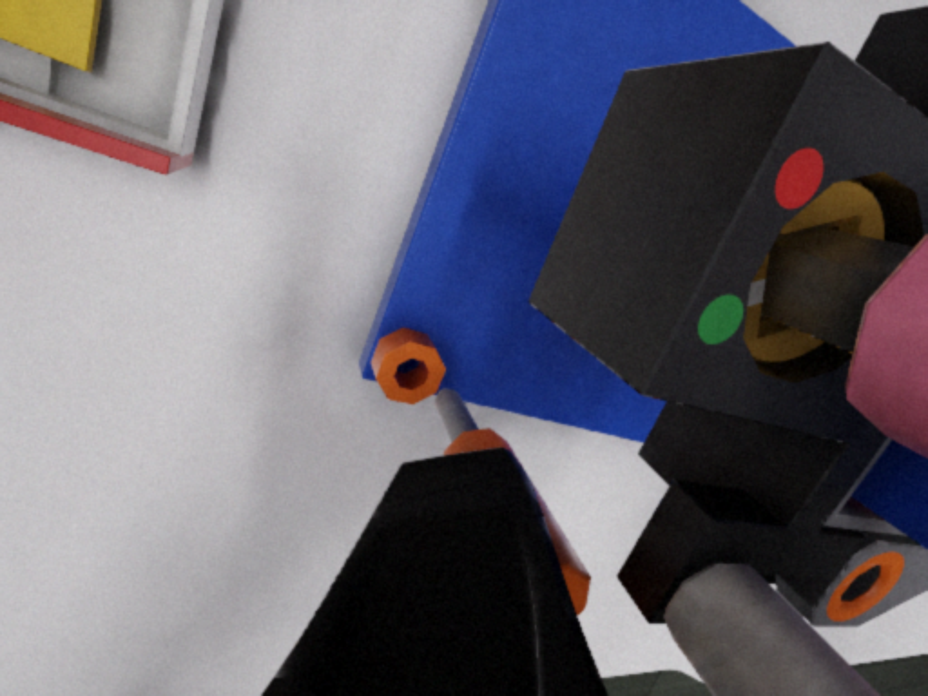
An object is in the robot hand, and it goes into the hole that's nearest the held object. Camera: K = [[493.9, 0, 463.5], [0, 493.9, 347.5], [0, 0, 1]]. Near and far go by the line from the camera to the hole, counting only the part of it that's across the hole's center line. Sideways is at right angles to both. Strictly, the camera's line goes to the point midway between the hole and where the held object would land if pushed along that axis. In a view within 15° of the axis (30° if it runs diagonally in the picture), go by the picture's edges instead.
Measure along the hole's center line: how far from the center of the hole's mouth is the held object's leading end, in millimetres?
21.6 mm
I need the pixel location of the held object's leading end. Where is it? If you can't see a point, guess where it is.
[444, 393]
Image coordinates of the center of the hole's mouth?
[411, 374]
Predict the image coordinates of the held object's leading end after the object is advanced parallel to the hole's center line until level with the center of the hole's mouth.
[425, 359]
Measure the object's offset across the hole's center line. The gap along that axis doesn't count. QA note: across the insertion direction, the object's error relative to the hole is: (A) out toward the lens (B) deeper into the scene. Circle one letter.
A
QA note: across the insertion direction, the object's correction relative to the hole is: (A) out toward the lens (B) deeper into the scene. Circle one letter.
B
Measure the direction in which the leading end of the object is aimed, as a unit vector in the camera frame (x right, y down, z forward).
[-0.27, -0.39, 0.88]
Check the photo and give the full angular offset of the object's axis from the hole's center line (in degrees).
1
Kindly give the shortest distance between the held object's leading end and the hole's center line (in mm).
6.3
